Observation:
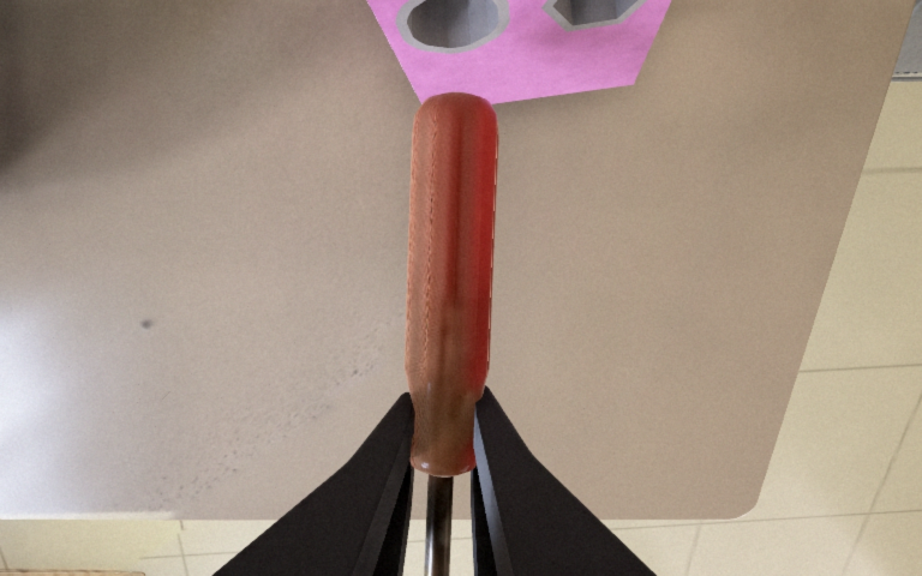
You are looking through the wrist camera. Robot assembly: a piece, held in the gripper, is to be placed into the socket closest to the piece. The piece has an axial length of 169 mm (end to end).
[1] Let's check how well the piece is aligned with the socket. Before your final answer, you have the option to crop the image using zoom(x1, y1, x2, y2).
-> zoom(200, 0, 690, 490)
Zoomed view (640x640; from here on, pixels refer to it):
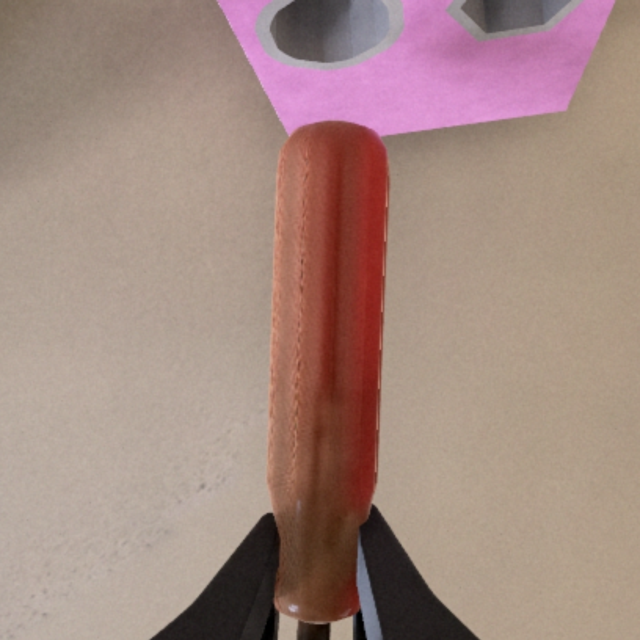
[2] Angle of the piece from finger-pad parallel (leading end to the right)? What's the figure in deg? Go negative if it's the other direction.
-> 0
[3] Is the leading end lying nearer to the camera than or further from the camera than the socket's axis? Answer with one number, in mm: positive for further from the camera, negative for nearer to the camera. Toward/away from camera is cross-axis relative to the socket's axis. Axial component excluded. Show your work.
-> Leading end at (336, 125), socket at (330, 29)
Gap along the axis ≈ 16.0 mm
Pushed straight in, it lands at (328, 28)
Its miss has a component of 0.7 px nearer to the camera
Scale that way ≈ 3.8 px/mm
Offset = 0.7 / 3.8 = 0.2 mm
So: -0.2
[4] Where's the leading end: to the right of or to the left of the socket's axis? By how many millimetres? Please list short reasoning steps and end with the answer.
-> Leading end at (336, 125), socket at (330, 29)
Gap along the axis ≈ 16.0 mm
Pushed straight in, it lands at (328, 28)
Its miss has a component of 1.9 px to the left
Scale that way ≈ 6.25 px/mm
Offset = 1.9 / 6.25 = 0.3 mm
So: 0.3 mm left
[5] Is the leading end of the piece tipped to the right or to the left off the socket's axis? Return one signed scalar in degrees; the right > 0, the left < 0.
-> 7
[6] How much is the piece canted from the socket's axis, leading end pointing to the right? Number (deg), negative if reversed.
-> 7
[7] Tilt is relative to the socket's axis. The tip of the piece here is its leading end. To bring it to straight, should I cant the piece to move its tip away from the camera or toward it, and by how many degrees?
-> Tip away from the camera, 5°
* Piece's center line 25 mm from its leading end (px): (330, 284)
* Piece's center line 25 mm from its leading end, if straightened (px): (348, 281)
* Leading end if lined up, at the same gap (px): (338, 126)
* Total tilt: 9°
